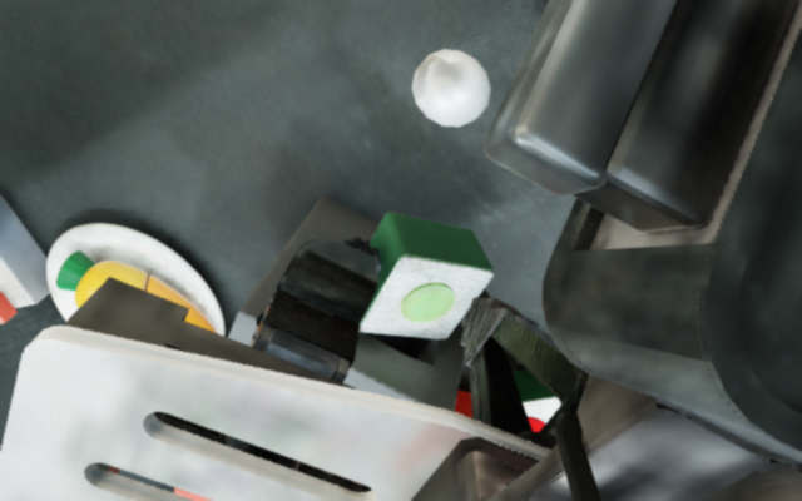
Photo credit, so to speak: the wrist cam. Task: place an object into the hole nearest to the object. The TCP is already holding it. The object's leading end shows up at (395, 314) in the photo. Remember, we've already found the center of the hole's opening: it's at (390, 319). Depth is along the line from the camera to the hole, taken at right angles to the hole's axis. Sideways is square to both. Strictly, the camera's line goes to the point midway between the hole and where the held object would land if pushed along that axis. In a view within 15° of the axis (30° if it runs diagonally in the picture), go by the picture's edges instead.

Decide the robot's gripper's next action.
Roll the object 30 deg clockwise, as seen from its tail end. Then push it straight in.
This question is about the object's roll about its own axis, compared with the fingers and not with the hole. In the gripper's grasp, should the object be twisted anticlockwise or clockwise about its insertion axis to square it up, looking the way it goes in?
Clockwise
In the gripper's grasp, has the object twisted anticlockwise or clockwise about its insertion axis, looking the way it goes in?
Anticlockwise
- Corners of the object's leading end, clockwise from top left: (343, 286), (429, 298), (445, 340), (355, 332)
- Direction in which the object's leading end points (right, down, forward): [-0.43, 0.72, 0.55]
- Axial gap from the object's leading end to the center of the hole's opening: 4 mm
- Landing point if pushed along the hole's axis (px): (391, 320)
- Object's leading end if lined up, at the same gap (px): (394, 313)
